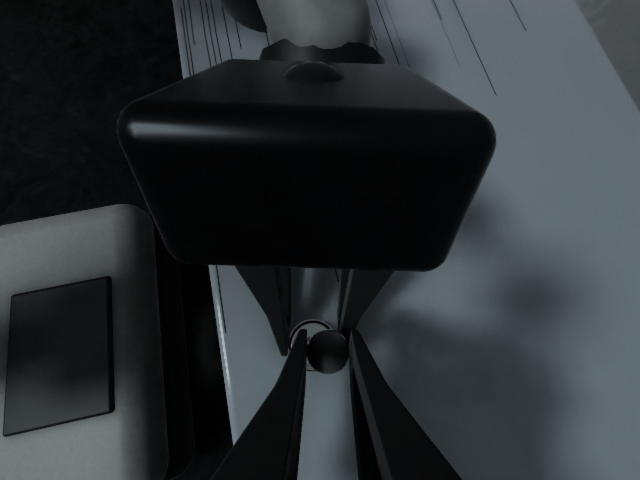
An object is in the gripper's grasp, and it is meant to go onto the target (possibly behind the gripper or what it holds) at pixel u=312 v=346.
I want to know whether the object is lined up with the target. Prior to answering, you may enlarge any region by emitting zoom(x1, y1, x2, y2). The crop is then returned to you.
zoom(270, 290, 410, 430)
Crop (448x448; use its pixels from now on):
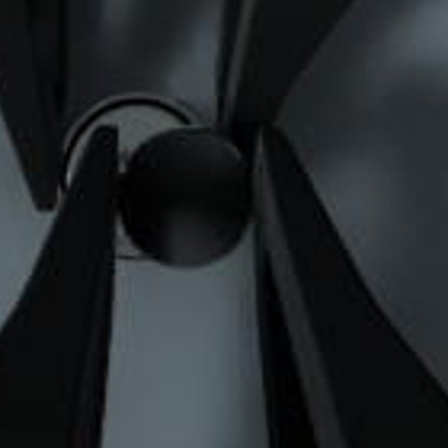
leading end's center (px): (184, 192)
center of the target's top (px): (136, 181)
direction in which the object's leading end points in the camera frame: [-0.01, 0.11, 0.99]
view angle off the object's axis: 16 degrees
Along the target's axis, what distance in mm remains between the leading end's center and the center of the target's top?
Unclear from nearly end-on: about 22 to 39 mm. A side view would settle it.
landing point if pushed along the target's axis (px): (178, 168)
